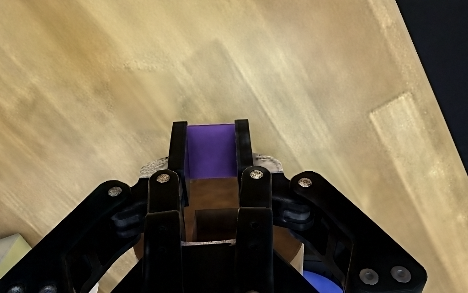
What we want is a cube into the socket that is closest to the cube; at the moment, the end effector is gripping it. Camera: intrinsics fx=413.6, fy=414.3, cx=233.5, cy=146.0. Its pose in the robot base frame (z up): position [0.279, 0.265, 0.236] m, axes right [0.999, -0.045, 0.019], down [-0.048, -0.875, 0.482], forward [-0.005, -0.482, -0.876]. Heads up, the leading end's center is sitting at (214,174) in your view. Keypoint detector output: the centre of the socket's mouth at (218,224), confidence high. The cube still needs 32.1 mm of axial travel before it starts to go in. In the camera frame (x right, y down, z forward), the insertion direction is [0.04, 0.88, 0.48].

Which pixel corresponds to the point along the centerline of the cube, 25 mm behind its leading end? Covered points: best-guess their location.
(211,125)

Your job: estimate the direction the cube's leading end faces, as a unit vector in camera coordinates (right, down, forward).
[0.04, 1.00, 0.07]

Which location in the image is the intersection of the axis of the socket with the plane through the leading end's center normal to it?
(214,174)

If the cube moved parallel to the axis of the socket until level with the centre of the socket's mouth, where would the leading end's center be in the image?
(218,224)

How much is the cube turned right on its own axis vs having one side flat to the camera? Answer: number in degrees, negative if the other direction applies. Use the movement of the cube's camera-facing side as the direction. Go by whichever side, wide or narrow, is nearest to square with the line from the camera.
-1.3

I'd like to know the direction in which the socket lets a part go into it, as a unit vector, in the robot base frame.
[0.00, -1.00, 0.00]

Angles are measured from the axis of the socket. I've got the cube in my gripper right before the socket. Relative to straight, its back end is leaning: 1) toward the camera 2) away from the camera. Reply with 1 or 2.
2

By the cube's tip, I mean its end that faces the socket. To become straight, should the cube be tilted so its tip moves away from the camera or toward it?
It should be tilted so its tip moves away from the camera.

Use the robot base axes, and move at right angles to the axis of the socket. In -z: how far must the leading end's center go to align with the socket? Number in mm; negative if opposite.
0.2

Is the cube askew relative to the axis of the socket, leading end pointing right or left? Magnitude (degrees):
Left, 1.9 degrees

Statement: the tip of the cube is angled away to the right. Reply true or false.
false

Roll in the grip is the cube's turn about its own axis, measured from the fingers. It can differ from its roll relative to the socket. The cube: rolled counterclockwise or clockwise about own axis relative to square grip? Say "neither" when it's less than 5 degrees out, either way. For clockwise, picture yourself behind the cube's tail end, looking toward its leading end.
neither

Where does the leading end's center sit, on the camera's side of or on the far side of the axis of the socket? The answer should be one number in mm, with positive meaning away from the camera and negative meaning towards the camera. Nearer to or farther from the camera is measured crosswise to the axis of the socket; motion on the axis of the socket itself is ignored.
-0.2

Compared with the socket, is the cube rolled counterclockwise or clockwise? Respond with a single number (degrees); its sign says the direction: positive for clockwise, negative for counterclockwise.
-1.9
